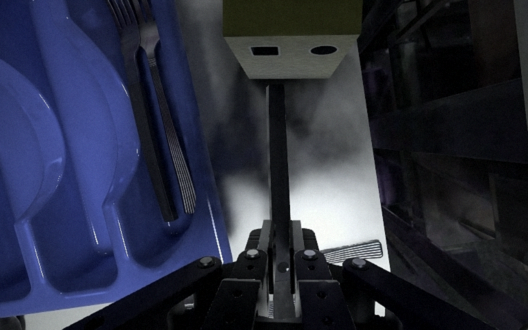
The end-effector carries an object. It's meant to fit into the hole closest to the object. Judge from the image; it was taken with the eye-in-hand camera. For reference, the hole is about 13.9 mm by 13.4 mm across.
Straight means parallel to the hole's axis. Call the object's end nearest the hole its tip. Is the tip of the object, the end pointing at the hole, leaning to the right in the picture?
No
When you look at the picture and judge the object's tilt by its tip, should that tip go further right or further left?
The tip should go further right.
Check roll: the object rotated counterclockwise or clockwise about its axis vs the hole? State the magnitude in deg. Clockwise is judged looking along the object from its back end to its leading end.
Hard to tell from this view: somewhere between 39.0° clockwise and 11.0° clockwise. I'd look again from closer, or from another side.
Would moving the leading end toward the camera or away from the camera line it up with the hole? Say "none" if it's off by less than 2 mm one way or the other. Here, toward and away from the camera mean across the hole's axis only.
none
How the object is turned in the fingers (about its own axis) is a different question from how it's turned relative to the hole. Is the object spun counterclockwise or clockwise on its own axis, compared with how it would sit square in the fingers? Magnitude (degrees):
Unclear from this view: probably between 19.0° clockwise and 9.0° counterclockwise. I'd look again from closer, or from another side.
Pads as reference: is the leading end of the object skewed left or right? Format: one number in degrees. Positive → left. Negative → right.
0.8
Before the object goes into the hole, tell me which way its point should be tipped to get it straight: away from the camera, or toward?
Away
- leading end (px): [275, 85]
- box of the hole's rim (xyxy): [250, 46, 278, 55]
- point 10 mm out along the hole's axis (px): [264, 70]
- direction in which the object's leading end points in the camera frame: [-0.05, -0.99, -0.14]
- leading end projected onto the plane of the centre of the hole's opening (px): [275, 51]
